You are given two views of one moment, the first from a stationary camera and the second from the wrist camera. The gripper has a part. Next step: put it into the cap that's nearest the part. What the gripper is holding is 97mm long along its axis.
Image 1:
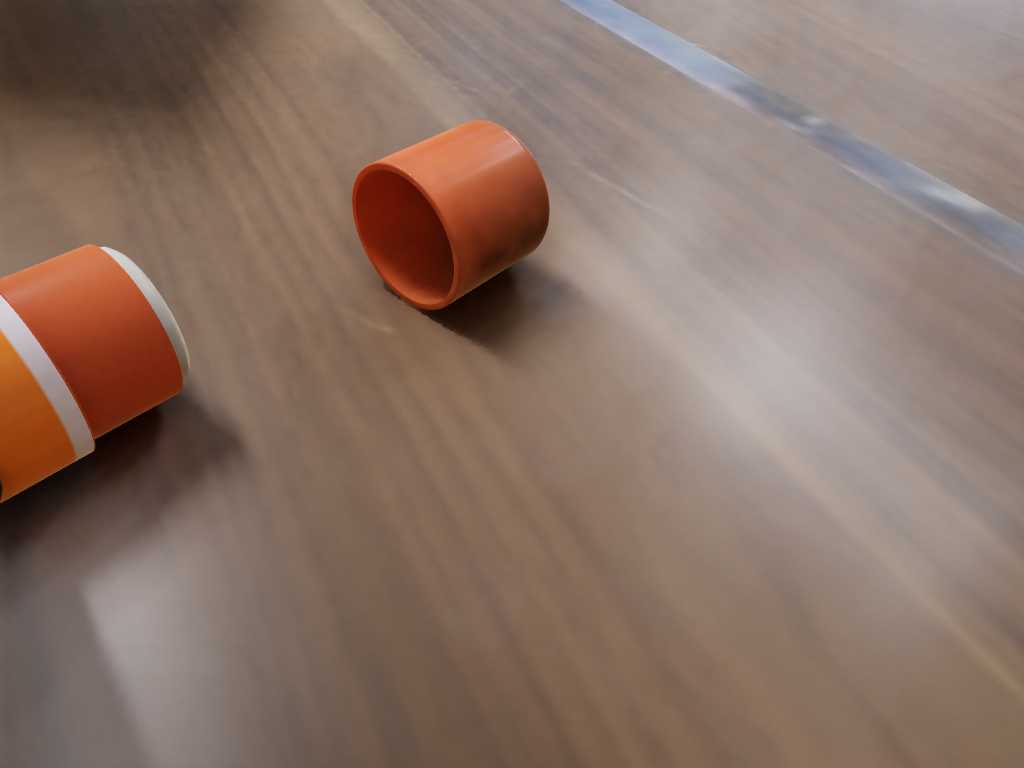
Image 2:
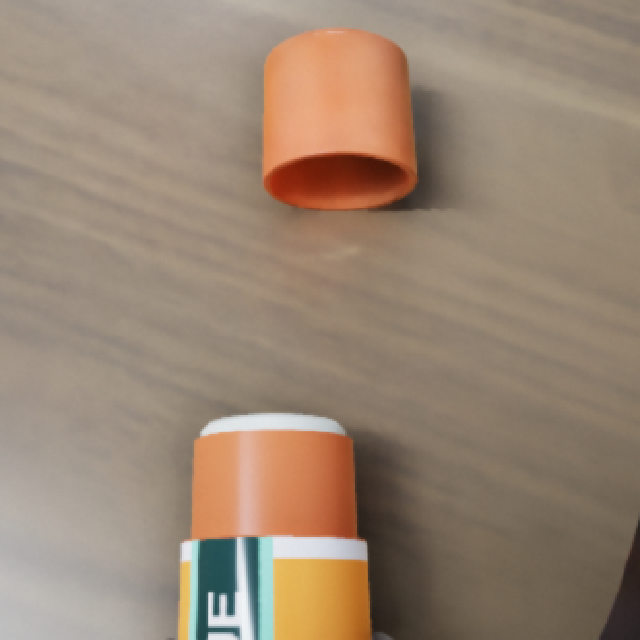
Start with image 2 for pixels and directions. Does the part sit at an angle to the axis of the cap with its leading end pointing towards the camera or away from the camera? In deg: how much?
1° away
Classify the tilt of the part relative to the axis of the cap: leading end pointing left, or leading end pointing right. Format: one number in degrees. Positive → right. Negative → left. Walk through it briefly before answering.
Leading end at x=273, y=426
20 mm back along its center line: x=274, y=568
If it were straight, that would be at x=273, y=568
The difference has a component of 1.6 px right
At about 6.77 px/mm, that's 1.6 / 6.77 = 0.2 mm
Its back end leans asin(0.2 / 20) = 1° that way, so its leading end points left
Answer: -1
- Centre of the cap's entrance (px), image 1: x=402, y=239
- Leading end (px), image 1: x=147, y=314
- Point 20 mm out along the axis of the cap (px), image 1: x=309, y=288
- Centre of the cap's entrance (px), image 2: x=339, y=184
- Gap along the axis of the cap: 41.0 mm
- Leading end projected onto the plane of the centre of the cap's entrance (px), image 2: x=273, y=184
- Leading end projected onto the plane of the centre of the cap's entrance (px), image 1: x=358, y=213
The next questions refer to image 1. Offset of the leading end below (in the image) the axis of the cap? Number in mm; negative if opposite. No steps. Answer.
-7.4
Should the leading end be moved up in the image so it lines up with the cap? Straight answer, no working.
No
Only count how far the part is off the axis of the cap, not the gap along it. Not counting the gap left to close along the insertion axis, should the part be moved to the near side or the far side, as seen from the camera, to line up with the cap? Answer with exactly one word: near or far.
near
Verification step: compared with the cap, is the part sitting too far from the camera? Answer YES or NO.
YES
